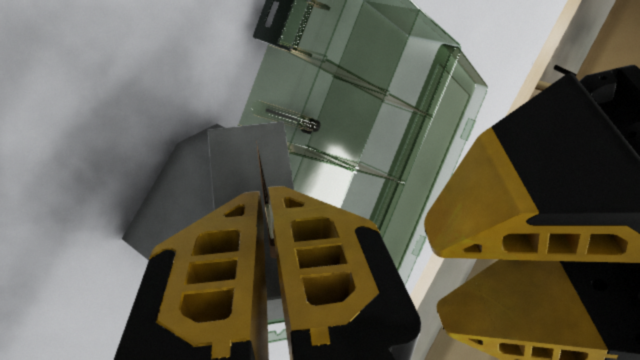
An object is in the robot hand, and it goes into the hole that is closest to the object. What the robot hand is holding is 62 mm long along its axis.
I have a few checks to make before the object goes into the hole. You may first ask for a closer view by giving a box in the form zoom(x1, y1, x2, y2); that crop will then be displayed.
zoom(100, 0, 410, 310)
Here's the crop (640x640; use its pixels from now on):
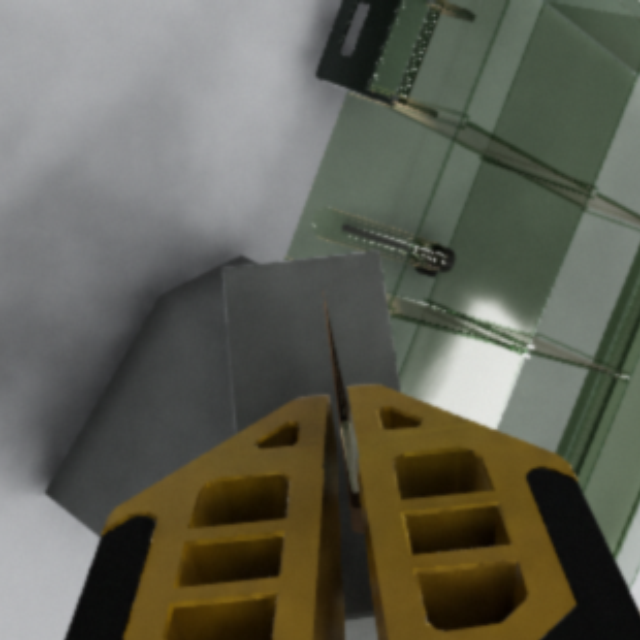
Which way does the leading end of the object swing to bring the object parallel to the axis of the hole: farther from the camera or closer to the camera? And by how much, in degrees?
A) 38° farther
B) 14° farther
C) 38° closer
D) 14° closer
D
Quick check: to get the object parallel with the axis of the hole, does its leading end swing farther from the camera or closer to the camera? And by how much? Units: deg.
14° closer
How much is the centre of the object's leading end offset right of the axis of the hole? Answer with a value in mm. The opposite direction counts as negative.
-0.5
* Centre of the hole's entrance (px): (346, 401)
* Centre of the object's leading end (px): (341, 382)
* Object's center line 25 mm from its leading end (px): (335, 344)
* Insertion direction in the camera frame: [-0.04, 0.46, 0.89]
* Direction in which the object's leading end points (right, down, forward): [-0.07, 0.24, 0.97]
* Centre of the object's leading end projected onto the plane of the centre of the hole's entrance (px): (343, 402)
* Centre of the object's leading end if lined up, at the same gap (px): (344, 381)
